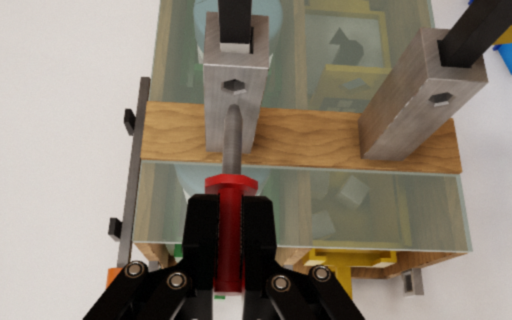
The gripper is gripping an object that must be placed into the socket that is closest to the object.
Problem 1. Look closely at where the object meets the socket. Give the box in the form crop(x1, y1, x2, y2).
crop(170, 60, 300, 190)
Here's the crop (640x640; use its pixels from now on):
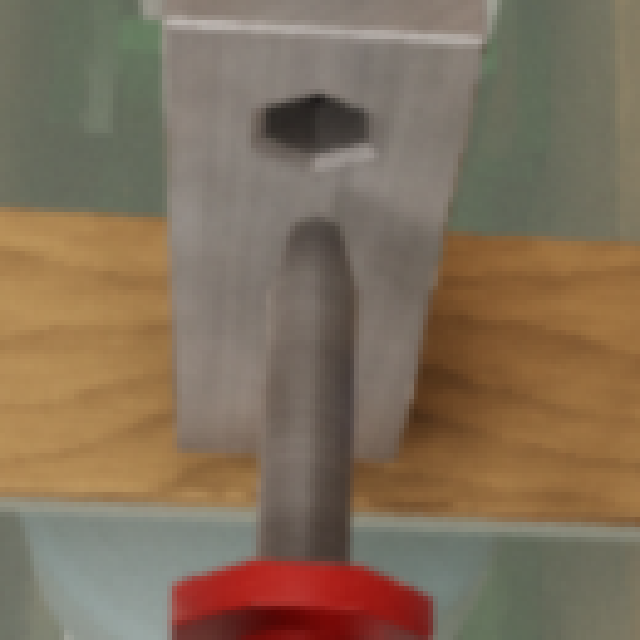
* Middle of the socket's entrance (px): (316, 133)
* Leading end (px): (315, 227)
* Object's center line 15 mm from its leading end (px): (307, 430)
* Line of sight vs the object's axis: 61°
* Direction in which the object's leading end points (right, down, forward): [0.02, -0.92, 0.38]
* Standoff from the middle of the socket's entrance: 4.5 mm
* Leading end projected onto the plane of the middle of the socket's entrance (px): (317, 169)

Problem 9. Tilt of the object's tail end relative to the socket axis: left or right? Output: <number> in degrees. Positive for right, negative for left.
0

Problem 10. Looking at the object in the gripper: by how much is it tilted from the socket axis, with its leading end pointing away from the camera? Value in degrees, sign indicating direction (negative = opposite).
1

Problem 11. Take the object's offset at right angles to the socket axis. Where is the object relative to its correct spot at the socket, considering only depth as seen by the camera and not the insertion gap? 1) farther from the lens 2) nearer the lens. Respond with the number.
1
